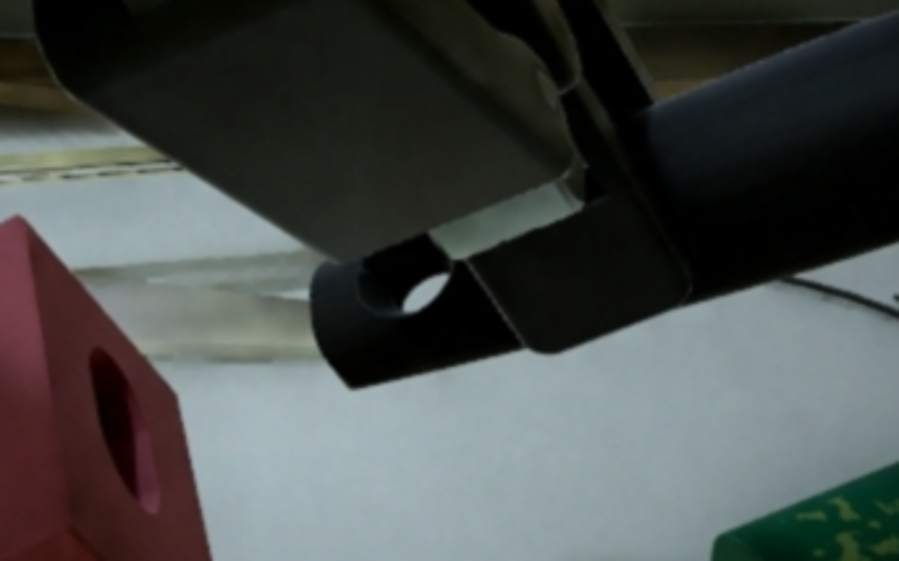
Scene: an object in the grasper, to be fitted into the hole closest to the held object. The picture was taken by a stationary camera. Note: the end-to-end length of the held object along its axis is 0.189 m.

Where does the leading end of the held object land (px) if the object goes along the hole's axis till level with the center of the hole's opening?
(144, 417)

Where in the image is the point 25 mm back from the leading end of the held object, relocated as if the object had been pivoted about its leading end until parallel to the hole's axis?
(497, 244)

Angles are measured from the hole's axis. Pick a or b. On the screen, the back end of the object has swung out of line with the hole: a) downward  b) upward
a

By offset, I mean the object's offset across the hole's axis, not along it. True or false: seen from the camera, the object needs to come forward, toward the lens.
True

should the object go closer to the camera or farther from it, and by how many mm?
closer to the camera, 10 mm

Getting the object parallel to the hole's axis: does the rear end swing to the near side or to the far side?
far side

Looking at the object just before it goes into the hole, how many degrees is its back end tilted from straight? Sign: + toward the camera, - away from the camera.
+7°

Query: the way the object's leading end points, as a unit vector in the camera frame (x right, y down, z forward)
[-0.89, 0.33, 0.33]

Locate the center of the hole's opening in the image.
(124, 427)

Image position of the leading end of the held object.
(325, 328)
